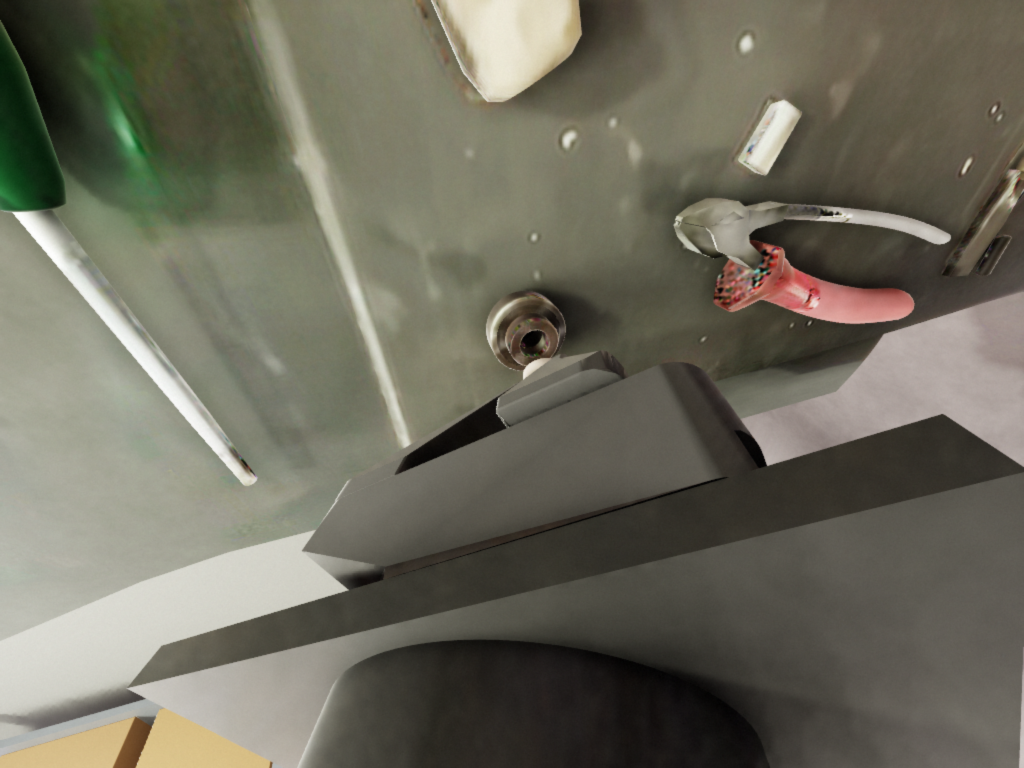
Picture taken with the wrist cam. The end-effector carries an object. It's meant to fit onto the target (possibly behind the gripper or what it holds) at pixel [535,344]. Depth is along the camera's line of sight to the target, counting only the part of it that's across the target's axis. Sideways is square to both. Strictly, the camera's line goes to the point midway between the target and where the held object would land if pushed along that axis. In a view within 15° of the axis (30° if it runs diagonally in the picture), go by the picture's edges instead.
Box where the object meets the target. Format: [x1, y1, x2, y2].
[470, 310, 610, 450]
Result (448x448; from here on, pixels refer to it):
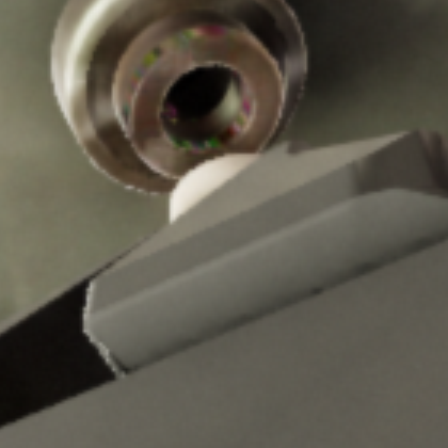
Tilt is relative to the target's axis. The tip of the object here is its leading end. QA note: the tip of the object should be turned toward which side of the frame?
Left
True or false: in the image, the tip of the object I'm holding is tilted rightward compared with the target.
True
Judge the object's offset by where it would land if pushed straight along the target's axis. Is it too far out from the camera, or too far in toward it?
Too far out from the camera, 9 mm.
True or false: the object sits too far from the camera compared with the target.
True
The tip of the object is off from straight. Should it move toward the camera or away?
away
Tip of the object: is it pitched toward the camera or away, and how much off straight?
Toward, 7°
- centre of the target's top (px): [208, 111]
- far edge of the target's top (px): [246, 167]
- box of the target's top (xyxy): [127, 34, 286, 183]
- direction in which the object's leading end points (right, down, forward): [-0.07, -0.73, 0.68]
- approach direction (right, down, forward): [-0.26, -0.52, 0.81]
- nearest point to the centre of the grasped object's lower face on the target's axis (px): [222, 132]
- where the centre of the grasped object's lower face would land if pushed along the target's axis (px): [223, 177]
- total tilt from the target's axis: 18°
